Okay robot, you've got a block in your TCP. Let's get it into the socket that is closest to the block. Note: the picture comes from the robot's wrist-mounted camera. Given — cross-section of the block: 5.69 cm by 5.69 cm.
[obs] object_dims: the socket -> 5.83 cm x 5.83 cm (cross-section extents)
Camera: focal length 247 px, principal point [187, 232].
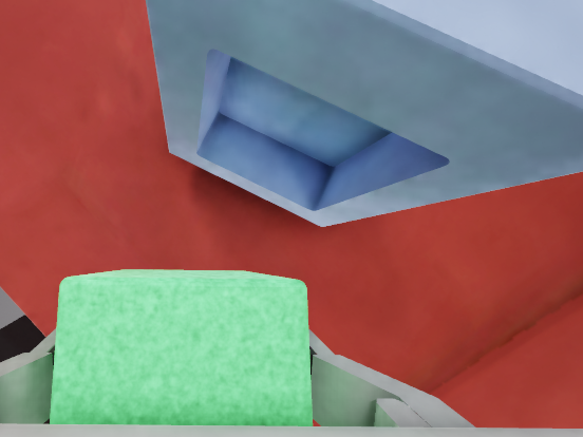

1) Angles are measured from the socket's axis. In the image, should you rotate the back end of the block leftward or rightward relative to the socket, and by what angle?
Leftward, 26°
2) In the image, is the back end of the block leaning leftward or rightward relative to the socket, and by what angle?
Rightward, 26°
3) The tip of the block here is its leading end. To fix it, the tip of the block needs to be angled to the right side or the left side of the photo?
It needs to be angled to the right side.
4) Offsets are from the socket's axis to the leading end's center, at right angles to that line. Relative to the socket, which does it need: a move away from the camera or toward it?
toward
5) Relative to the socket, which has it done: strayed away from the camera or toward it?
away
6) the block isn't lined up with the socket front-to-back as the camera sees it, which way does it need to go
forward, toward the camera
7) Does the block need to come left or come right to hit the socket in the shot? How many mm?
Right, 11.2 mm
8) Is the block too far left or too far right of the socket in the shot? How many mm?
Left, 11.2 mm
